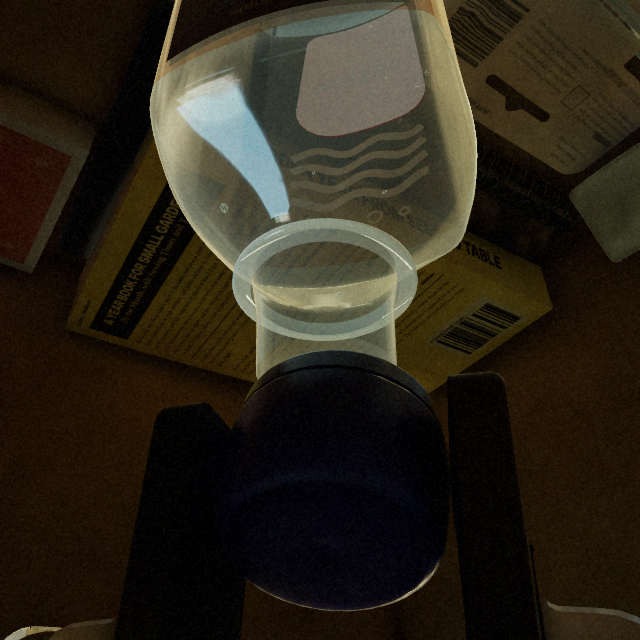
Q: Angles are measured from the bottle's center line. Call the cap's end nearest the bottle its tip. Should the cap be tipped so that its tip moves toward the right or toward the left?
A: Its tip should move toward the left.
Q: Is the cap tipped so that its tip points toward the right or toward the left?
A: Its tip points toward the right.
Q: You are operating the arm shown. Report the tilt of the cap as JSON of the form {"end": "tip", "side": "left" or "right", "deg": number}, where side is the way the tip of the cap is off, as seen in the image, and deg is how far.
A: {"end": "tip", "side": "right", "deg": 5.9}
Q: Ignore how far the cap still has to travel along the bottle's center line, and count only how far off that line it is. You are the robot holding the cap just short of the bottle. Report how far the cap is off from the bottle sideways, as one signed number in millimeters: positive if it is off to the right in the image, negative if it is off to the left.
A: +2.0 mm
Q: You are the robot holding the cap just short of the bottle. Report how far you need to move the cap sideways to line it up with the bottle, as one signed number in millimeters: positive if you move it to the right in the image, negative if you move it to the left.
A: -2.0 mm
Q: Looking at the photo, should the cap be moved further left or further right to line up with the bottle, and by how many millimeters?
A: Further left, 2.0 mm
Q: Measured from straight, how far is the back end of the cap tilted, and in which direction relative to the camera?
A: 20.1°, toward the camera
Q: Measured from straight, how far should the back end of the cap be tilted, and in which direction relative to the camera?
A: 20.1°, away from the camera
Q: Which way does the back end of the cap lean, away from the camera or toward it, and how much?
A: Toward the camera, 20.1 degrees.
